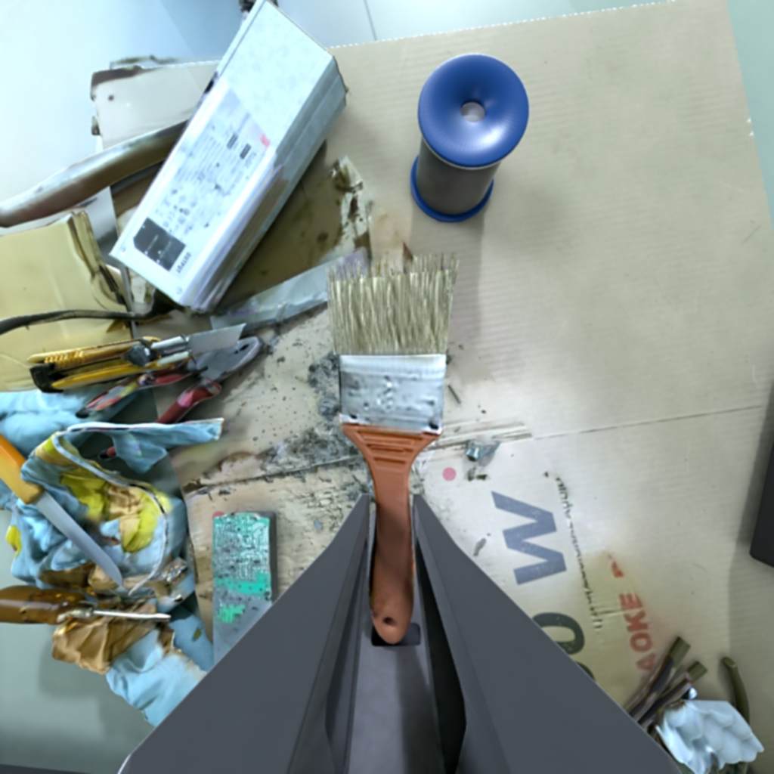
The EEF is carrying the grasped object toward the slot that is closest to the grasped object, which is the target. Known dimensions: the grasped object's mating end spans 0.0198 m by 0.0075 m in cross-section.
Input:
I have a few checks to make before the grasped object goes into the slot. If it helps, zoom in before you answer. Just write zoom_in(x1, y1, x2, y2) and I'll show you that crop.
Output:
zoom_in(250, 460, 560, 770)
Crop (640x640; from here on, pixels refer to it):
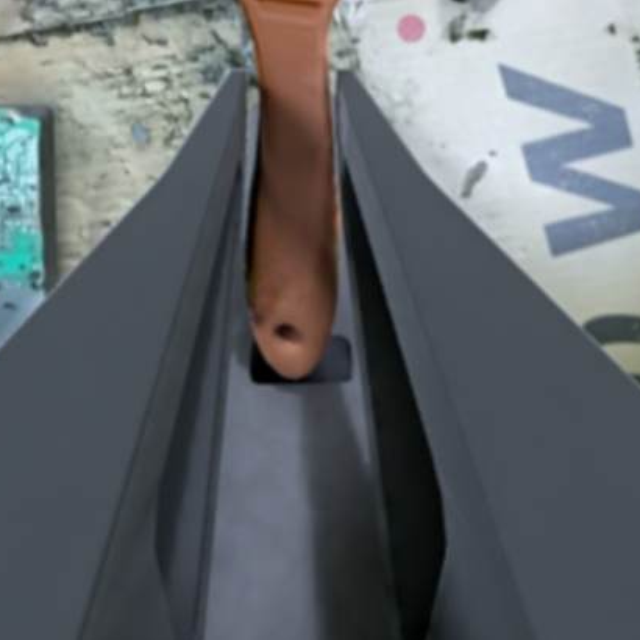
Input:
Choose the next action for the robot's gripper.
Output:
Tilt the grasped object's rear end 10 deg away from the camera, pivoting on its leading end. Roll it 13 deg counterclockwise, as seen from its rear end. Shift the grasped object 2.0 mm right and 5.2 mm away from the camera. Then guide it straight in.
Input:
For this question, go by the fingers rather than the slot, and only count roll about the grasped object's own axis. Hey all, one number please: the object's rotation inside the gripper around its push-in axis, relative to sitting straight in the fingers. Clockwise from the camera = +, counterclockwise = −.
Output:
12°
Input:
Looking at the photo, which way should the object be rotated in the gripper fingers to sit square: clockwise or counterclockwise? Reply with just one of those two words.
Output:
counterclockwise
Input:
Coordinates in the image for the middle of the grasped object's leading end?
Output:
(292, 362)
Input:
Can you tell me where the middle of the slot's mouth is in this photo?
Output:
(301, 358)
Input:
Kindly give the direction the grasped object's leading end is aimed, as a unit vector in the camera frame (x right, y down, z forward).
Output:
[0.01, 0.98, 0.17]
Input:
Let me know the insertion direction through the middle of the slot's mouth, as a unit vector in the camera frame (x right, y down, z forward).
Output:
[0.02, 1.00, 0.01]
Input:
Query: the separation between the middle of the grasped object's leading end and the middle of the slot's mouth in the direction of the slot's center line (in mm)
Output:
4.5
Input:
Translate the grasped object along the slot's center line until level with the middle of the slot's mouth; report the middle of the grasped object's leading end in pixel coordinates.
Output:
(292, 382)
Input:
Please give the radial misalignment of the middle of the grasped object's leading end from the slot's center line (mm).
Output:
5.5
